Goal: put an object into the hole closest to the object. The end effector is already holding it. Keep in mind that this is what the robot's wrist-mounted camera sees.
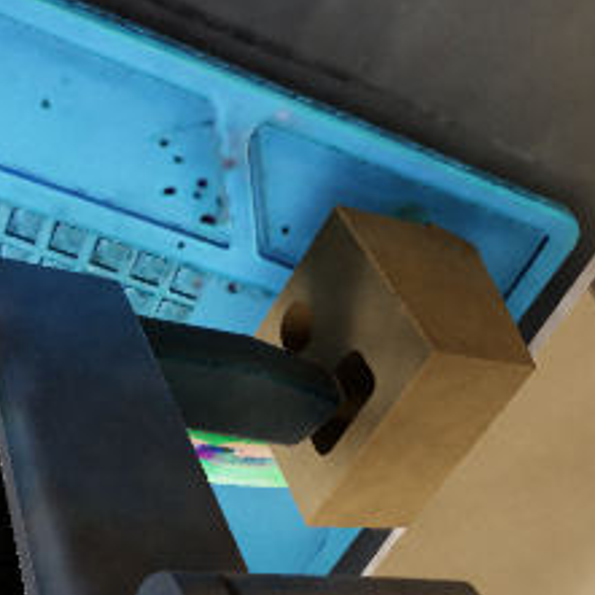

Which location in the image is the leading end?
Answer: [327, 403]
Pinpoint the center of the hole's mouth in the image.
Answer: [338, 403]
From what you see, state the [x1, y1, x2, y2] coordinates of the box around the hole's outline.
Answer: [304, 349, 375, 456]
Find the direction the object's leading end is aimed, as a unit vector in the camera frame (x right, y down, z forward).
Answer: [0.83, 0.19, 0.53]
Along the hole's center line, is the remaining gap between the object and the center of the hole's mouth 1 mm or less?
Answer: Yes
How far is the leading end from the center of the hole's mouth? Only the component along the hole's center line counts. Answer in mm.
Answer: 1 mm
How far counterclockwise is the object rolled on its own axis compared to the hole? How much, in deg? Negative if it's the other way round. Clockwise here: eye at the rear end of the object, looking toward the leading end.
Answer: -2
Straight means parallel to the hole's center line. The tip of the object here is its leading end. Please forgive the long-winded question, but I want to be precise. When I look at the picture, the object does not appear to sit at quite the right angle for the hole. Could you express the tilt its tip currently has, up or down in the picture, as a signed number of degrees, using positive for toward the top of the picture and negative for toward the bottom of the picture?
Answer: -3°
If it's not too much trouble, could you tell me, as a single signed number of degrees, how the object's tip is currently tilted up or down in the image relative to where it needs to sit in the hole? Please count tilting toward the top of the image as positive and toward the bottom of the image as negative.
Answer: -3°
